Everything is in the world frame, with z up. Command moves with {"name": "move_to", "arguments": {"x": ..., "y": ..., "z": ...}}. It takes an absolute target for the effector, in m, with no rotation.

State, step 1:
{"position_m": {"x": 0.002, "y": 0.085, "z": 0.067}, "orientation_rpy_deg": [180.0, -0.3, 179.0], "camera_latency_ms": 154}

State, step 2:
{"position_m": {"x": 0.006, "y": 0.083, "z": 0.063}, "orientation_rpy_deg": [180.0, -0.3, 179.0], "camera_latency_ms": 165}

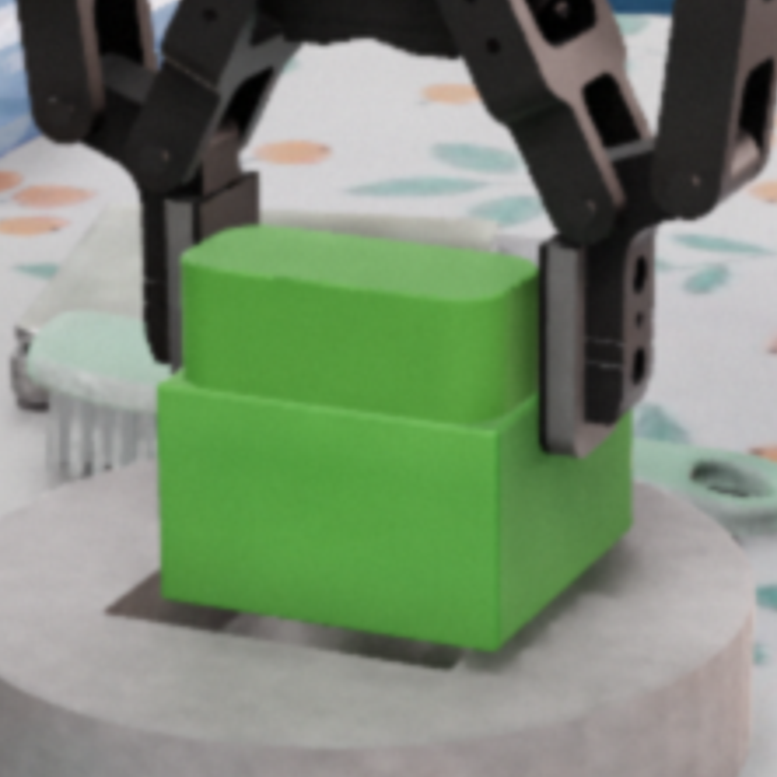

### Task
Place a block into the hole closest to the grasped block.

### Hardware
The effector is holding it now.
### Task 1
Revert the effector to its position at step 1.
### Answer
{"name": "move_to", "arguments": {"x": 0.002, "y": 0.085, "z": 0.067}}
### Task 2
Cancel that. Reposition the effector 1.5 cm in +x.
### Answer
{"name": "move_to", "arguments": {"x": 0.021, "y": 0.083, "z": 0.063}}
